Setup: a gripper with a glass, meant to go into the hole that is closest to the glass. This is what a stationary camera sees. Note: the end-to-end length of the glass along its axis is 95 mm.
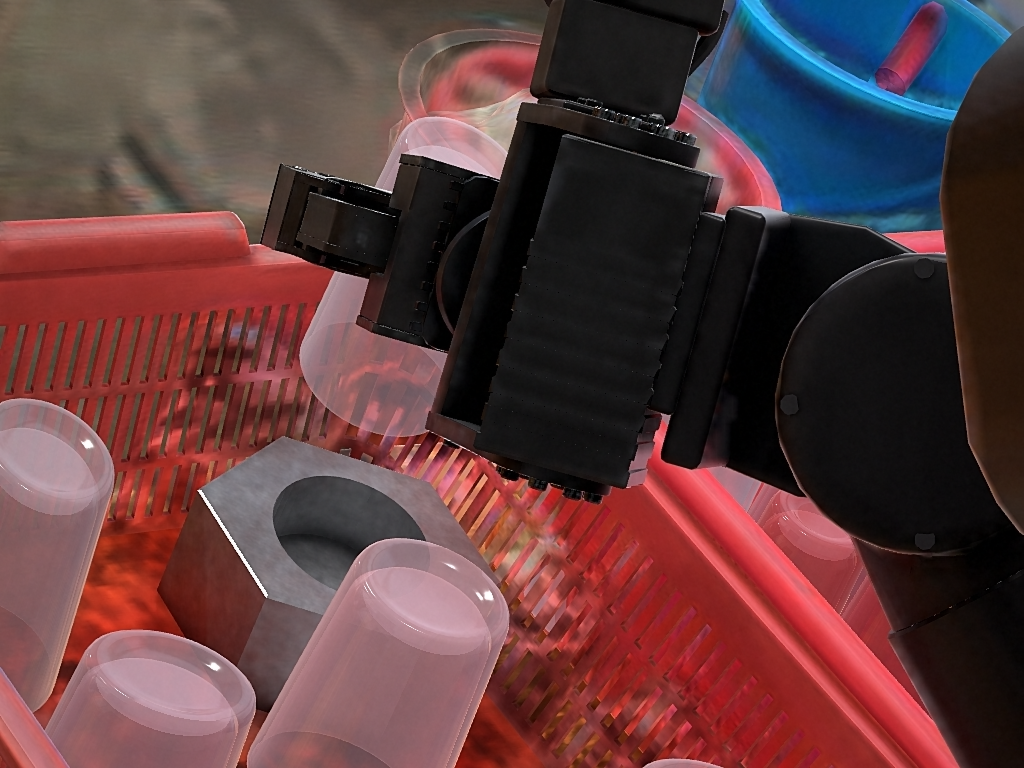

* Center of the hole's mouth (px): (351, 536)
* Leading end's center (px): (374, 378)
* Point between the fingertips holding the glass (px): (423, 240)
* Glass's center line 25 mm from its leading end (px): (399, 322)
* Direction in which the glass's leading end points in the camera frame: [-0.35, 0.77, 0.54]
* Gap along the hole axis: 53 mm
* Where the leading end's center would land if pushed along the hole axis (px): (324, 495)
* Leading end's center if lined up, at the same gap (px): (403, 419)
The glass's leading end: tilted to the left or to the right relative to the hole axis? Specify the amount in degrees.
0.1° right
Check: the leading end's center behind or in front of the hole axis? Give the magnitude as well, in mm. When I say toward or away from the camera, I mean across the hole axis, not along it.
17 mm behind
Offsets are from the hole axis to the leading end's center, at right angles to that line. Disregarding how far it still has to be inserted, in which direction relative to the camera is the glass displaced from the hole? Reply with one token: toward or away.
away
